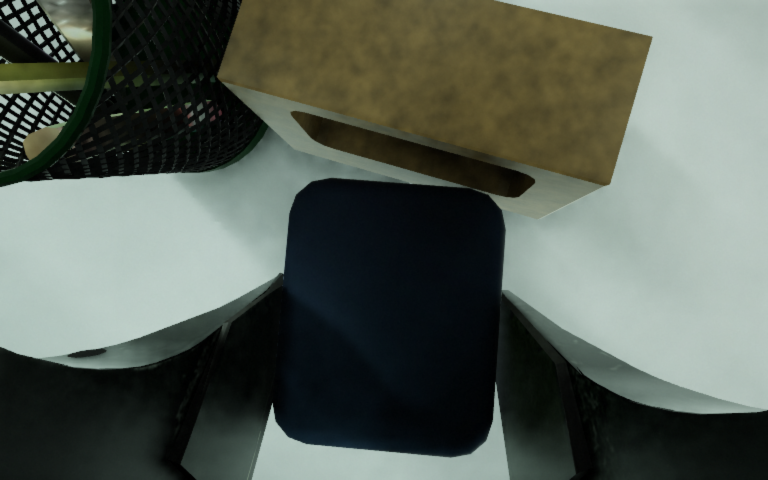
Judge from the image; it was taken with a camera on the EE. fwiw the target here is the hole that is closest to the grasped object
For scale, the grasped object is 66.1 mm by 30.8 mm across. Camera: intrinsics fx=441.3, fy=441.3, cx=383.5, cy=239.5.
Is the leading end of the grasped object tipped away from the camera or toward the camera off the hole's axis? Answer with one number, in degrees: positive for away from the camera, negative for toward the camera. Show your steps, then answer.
If it were straight, the grasped object would be seen about 81° from end-on
It's seen about 81° from end-on
Its tail end leans 81 - 81 = 0°
Final answer: 0

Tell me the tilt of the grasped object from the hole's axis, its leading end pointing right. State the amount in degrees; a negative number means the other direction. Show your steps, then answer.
Leading end at (399, 187)
50 mm back along its center line: (387, 341)
If it were straight, that would be at (353, 335)
The difference has a component of 34.1 px right
At about 3.11 px/mm, that's 34.1 / 3.11 = 11.0 mm
Its tail end leans asin(11.0 / 50) = 13° that way, so its leading end points left
Final answer: -13

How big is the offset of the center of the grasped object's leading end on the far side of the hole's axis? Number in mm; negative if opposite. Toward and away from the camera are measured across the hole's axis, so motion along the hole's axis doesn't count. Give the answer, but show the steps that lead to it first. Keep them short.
Leading end at (399, 187), hole at (410, 157)
Gap along the axis ≈ 6.9 mm
Pushed straight in, it lands at (405, 167)
Its miss has a component of 10.8 px away from the camera
Scale that way ≈ 0.73 px/mm
Offset = 10.8 / 0.73 = 14.8 mm
Final answer: +14.8

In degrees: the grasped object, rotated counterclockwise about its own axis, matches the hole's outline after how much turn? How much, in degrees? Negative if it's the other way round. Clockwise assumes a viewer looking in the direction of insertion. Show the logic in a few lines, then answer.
Across its leading end, its midline runs from (318, 181) to (481, 194)
Matched to the hole, that would run from (320, 182) to (482, 193)
So it's rolled about 5° clockwise
Final answer: +5

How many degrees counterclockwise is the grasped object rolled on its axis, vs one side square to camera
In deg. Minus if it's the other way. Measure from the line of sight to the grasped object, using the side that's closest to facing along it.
0
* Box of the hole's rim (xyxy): [283, 106, 541, 200]
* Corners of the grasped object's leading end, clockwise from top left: (311, 173), (490, 187), (474, 199), (325, 188)
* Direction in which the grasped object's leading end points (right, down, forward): [0.08, -1.00, 0.05]
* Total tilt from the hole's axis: 13°
